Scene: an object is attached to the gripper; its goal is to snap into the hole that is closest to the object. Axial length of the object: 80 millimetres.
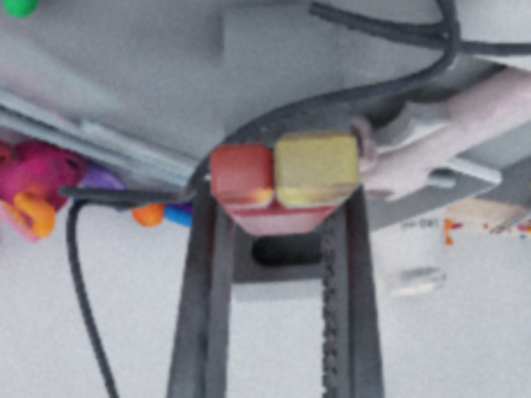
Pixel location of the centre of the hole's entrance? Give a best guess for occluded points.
[293, 241]
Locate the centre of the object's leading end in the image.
[279, 215]
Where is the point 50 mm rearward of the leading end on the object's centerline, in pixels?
[281, 192]
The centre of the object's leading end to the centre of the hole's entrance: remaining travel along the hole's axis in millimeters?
Unclear when looking along the axis: probably 0 to 15 mm. A look from the side would help.
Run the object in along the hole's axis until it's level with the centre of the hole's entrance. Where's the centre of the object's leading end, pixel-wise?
[279, 217]
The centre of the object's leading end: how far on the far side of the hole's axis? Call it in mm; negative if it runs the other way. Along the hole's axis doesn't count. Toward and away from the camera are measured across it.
6.5
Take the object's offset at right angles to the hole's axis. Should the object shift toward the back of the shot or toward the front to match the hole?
Toward the front
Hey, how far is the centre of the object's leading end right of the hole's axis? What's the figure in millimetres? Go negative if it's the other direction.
-4.3
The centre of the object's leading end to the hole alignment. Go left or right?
Right
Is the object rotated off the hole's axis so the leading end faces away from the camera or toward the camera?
Away
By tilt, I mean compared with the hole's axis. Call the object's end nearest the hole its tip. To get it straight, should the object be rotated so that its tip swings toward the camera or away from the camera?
Toward the camera
